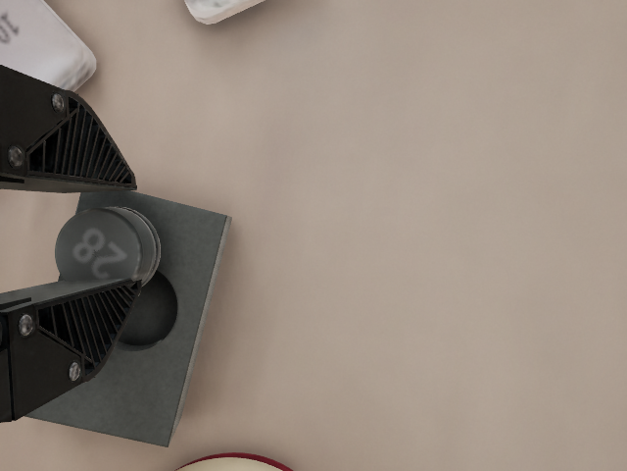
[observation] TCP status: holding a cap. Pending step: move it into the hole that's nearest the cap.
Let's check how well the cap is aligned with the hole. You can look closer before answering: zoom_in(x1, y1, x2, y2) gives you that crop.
zoom_in(0, 40, 330, 370)
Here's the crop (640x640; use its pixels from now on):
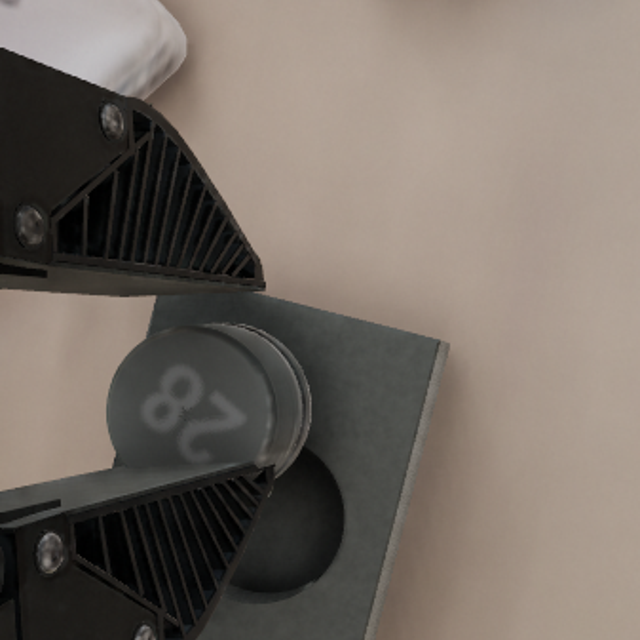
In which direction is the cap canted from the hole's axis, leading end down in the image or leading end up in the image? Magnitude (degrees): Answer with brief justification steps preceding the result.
Leading end at (230, 407)
10 mm back along its center line: (206, 411)
If it were straight, that would be at (215, 409)
The difference has a component of 1.6 px down in the image
At about 5.8 px/mm, that's 1.6 / 5.8 = 0.3 mm
Its tail end leans asin(0.3 / 10) = 2° that way, so its leading end points up in the image
Answer: 2° up
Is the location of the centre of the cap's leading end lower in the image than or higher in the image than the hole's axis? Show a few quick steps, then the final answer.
Leading end at (230, 407), hole at (258, 518)
Gap along the axis ≈ 8.5 mm
Pushed straight in, it lands at (241, 406)
Its miss has a component of 112.7 px up in the image
Scale that way ≈ 5.28 px/mm
Offset = 112.7 / 5.28 = 21.3 mm
Answer: Higher
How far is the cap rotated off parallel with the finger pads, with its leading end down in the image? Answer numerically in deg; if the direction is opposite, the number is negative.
0
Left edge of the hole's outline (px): (170, 519)
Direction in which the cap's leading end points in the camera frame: [0.07, -0.03, 1.00]
